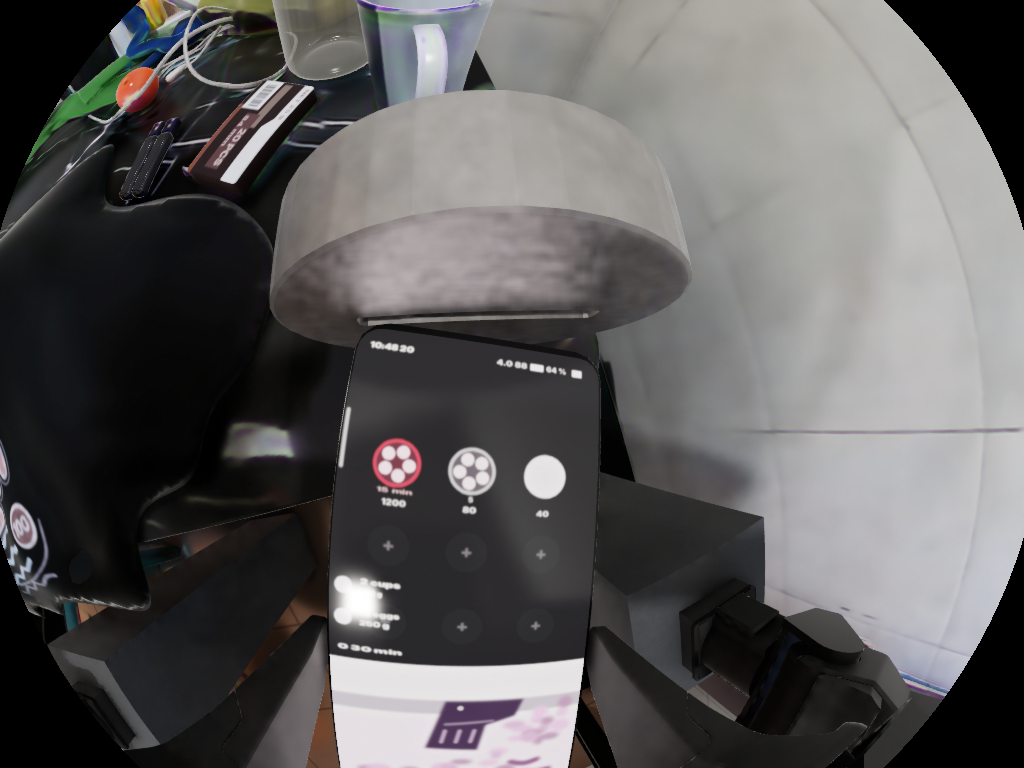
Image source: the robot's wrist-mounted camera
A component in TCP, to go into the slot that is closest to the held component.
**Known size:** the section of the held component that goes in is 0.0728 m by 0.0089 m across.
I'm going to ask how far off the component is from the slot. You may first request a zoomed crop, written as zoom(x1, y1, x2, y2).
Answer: zoom(190, 138, 820, 768)
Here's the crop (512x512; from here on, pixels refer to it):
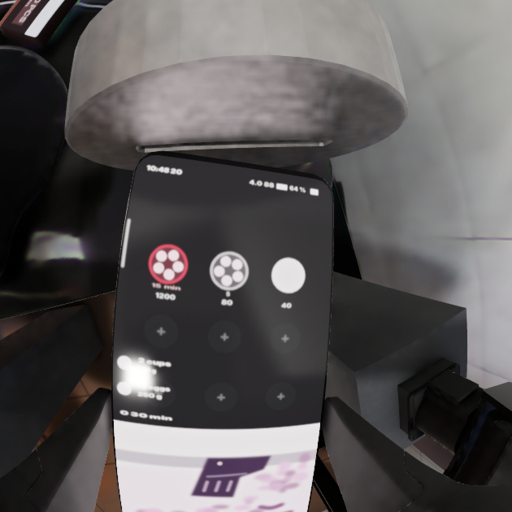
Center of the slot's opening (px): [237, 144]
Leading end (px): [239, 163]
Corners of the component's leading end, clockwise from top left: [150, 146], [325, 173], [316, 180], [152, 155]
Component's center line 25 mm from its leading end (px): [233, 231]
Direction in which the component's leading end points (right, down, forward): [0.06, -0.95, 0.29]
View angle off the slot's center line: 75°
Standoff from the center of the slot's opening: 7.2 mm
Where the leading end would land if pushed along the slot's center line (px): [238, 144]
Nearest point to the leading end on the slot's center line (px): [239, 163]
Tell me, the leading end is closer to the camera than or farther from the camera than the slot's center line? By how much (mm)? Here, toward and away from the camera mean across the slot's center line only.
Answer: 0.1 mm farther
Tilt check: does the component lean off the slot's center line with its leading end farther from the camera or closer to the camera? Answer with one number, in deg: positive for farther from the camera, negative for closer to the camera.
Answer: 13
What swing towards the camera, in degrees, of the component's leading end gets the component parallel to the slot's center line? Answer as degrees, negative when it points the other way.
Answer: 13
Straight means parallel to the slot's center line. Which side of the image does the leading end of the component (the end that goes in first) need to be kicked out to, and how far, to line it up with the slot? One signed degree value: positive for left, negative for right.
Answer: 9°
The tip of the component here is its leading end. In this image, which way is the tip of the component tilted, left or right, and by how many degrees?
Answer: Right, 9 degrees
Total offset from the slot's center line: 0.1 mm
